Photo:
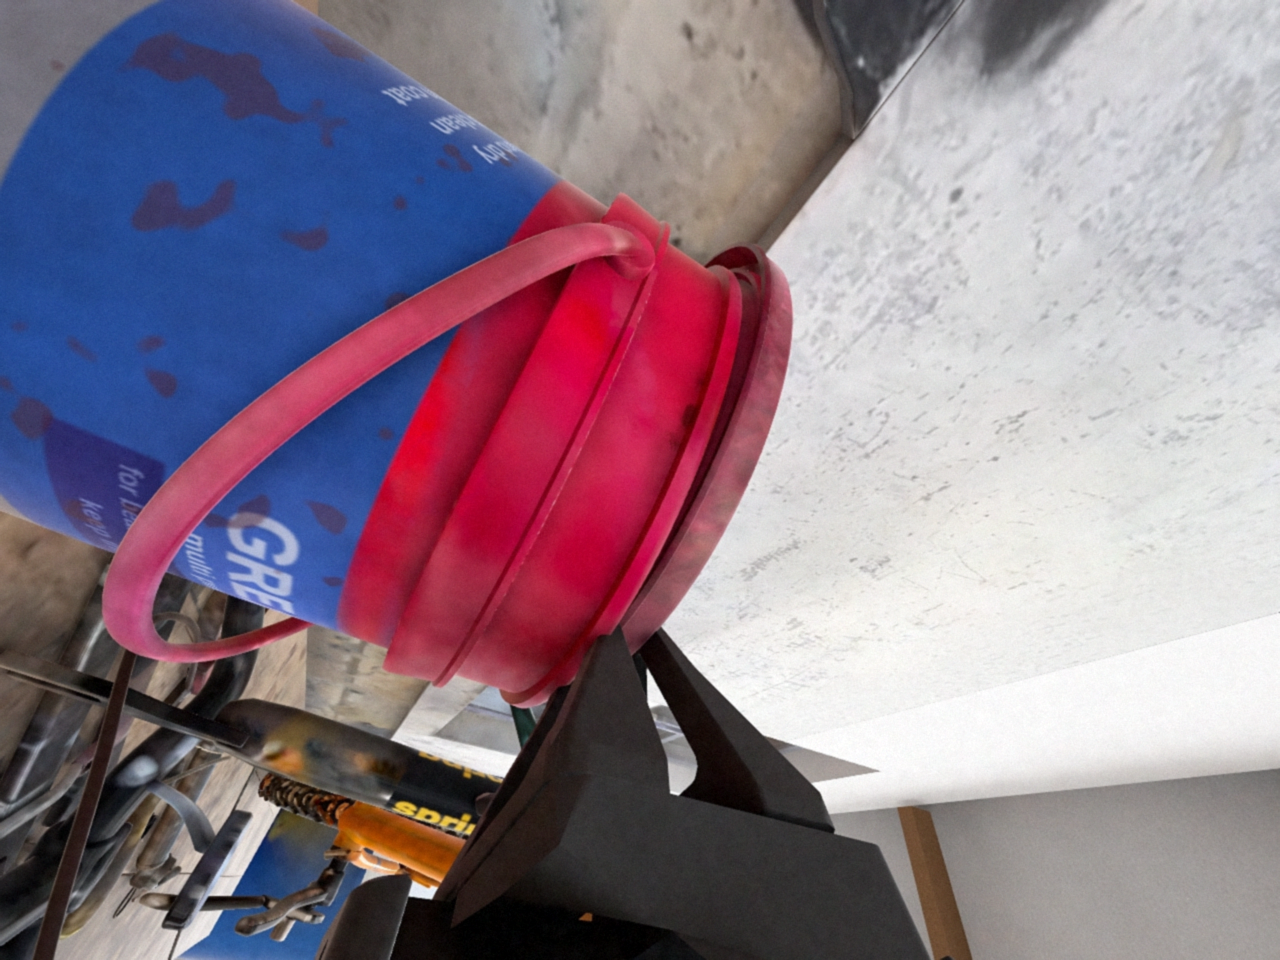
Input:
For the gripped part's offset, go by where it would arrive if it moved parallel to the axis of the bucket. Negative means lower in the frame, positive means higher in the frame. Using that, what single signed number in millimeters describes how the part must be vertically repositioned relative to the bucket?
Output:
-15.4 mm
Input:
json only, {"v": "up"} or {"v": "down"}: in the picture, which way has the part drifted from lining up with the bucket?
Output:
{"v": "up"}
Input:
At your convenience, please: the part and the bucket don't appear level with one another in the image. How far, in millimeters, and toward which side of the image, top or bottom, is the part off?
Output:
Toward the top, 15.4 mm
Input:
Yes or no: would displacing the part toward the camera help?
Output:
Yes
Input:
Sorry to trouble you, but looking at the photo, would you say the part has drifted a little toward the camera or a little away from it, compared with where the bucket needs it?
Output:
away
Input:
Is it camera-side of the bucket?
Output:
No.
